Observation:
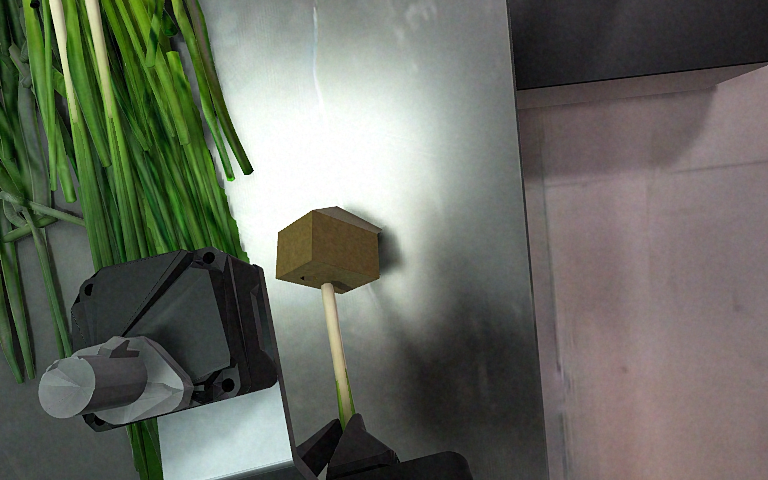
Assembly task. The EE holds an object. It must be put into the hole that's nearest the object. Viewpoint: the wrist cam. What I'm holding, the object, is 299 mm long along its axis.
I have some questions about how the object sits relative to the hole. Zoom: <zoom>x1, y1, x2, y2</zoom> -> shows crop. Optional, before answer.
<zoom>260, 240, 360, 340</zoom>
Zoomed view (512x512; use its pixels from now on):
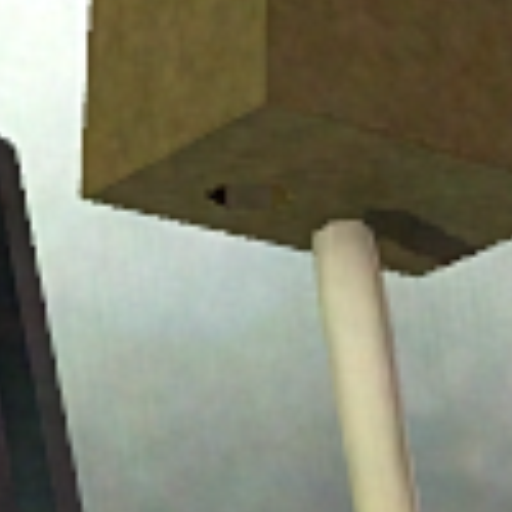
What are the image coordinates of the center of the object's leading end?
(340, 221)
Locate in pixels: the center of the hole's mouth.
(250, 196)
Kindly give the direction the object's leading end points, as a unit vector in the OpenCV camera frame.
[-0.21, -0.85, 0.48]
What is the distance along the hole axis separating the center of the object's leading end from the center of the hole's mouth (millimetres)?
3.0
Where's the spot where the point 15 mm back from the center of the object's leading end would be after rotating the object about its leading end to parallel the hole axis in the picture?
(340, 362)
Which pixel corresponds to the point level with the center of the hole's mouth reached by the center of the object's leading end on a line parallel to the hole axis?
(340, 194)
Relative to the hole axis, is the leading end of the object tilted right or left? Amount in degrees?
8 degrees left
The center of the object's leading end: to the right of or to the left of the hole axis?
right
